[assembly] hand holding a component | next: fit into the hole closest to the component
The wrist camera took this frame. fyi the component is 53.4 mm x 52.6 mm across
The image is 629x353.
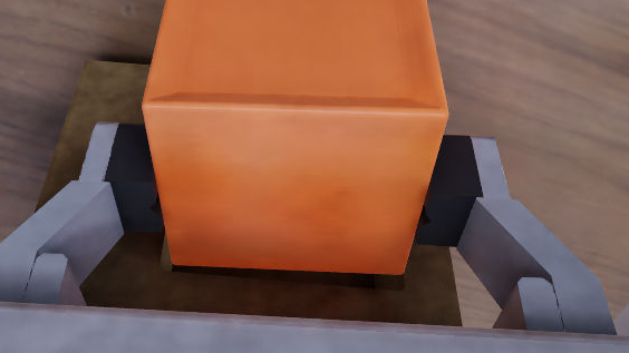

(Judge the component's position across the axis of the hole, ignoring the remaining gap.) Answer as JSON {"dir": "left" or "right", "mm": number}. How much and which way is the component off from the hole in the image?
{"dir": "right", "mm": 0.8}

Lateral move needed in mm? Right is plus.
-0.8 mm

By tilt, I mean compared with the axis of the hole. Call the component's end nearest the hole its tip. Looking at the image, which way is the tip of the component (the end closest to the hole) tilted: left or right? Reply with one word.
right

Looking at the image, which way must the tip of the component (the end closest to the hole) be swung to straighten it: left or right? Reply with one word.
left

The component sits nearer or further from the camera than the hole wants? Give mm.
Nearer, 3.0 mm.

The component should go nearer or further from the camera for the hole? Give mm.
Further, 3.0 mm.
